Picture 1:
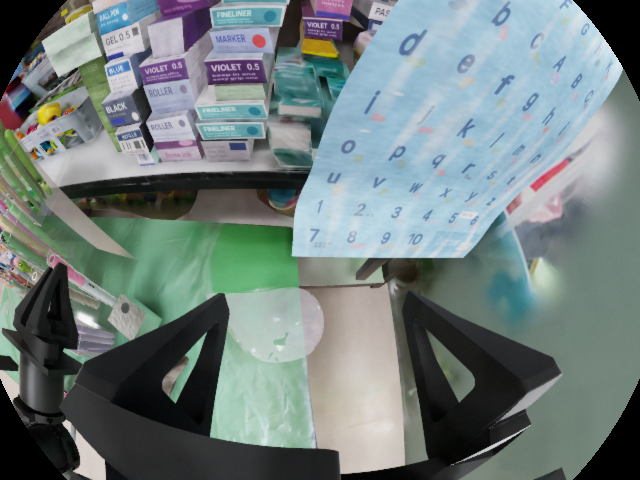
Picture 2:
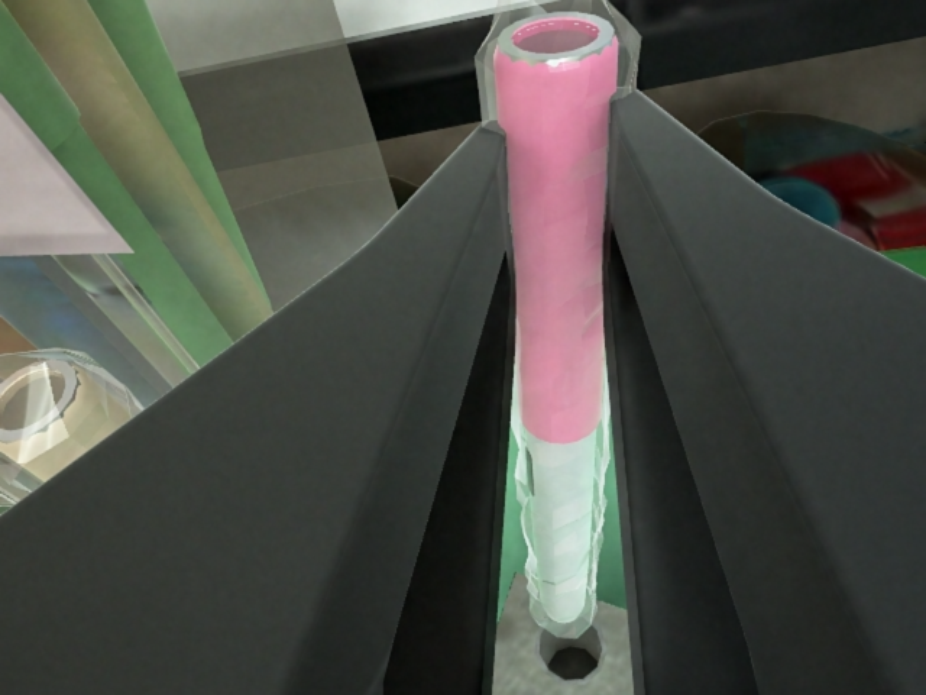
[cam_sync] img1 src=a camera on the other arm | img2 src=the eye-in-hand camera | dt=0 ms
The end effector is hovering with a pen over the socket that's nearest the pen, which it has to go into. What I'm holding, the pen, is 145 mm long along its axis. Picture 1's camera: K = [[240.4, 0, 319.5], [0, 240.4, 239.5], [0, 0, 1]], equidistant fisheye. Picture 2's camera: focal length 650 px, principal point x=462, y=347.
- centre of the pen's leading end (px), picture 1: x=113, y=302
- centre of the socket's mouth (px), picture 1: x=125, y=307
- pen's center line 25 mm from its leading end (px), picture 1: x=104, y=296
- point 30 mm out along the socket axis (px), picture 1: x=114, y=303
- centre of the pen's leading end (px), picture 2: x=563, y=606
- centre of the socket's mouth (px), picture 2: x=570, y=646
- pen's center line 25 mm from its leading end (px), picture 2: x=562, y=562
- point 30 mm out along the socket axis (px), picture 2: x=565, y=616
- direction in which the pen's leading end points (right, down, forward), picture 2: [0.12, 0.68, 0.72]
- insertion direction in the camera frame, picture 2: [0.16, 0.61, 0.78]
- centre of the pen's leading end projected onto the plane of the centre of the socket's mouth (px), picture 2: x=567, y=639
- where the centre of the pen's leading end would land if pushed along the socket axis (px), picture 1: x=125, y=306
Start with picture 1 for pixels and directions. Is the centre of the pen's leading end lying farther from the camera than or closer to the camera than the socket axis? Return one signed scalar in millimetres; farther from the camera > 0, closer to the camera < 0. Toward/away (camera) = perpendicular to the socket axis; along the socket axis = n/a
1
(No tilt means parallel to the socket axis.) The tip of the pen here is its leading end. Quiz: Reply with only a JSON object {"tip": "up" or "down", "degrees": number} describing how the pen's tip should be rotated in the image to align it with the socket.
{"tip": "up", "degrees": 5}
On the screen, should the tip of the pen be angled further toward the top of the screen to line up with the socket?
Yes
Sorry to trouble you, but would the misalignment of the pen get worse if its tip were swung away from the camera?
Yes
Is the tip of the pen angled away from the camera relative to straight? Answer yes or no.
yes
